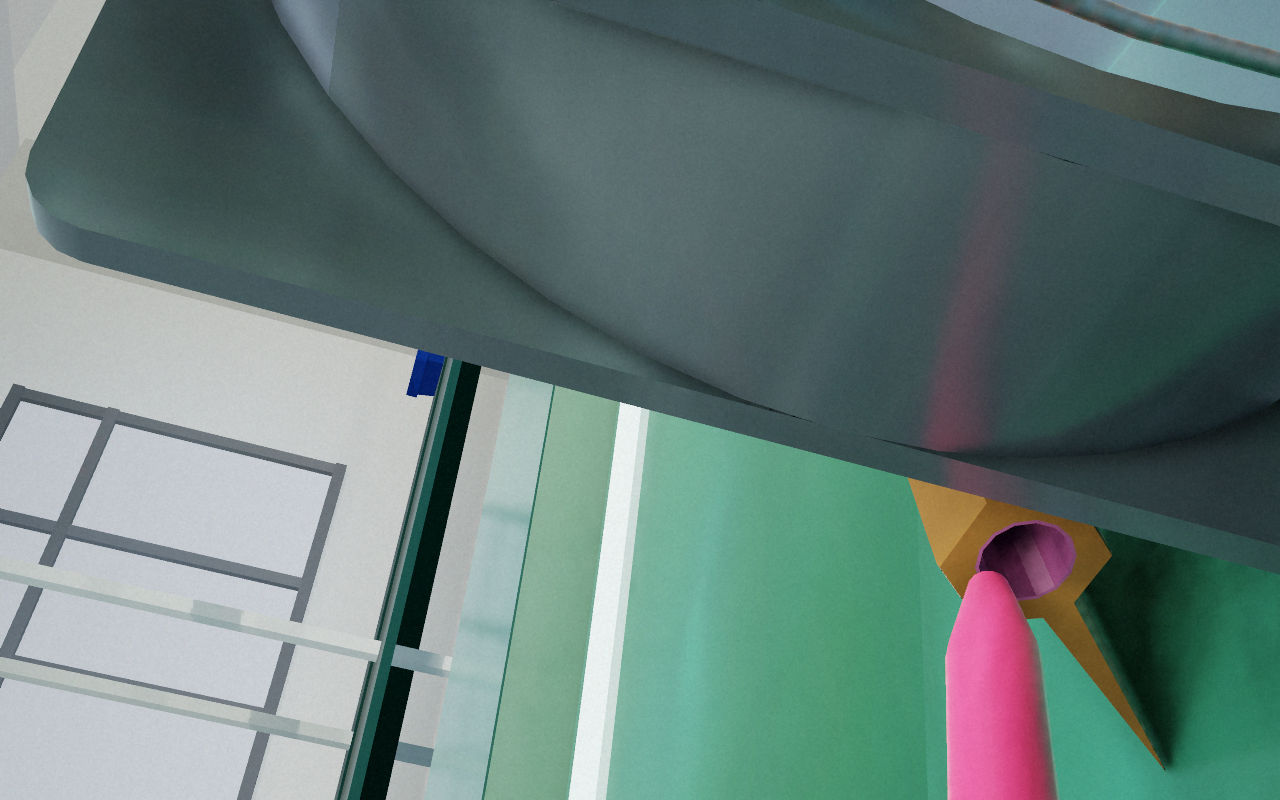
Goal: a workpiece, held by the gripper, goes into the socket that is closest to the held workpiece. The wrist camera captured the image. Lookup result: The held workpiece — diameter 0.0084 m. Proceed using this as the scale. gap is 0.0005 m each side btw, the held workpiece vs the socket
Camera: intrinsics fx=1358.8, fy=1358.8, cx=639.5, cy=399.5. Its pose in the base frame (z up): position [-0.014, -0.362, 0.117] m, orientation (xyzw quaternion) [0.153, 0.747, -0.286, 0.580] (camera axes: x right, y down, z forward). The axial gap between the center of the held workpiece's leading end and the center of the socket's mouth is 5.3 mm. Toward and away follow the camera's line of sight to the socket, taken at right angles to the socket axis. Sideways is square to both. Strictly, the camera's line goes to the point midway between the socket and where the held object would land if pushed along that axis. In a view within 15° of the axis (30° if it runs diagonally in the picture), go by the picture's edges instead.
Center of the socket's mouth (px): (1025, 561)
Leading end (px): (988, 588)
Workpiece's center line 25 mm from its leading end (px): (1000, 756)
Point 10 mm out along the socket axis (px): (1053, 625)
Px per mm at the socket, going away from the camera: 7.8
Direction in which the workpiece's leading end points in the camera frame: [0.19, -0.42, 0.89]
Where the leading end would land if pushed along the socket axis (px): (975, 555)
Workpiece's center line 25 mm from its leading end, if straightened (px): (1061, 779)
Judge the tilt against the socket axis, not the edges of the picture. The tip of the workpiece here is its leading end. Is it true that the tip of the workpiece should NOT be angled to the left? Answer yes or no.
no
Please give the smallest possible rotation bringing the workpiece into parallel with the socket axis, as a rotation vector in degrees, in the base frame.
[-12, -5, -1]
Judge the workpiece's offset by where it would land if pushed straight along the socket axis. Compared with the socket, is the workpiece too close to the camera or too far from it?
Too close
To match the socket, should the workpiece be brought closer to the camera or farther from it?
Farther
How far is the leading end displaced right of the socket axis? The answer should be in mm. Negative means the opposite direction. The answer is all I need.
-4.3
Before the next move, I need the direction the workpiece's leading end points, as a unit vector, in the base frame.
[0.40, -0.89, -0.22]
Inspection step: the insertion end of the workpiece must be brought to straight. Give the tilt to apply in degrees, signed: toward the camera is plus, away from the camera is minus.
9°
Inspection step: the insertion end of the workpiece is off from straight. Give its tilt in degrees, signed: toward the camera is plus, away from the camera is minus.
-9°
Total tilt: 13°
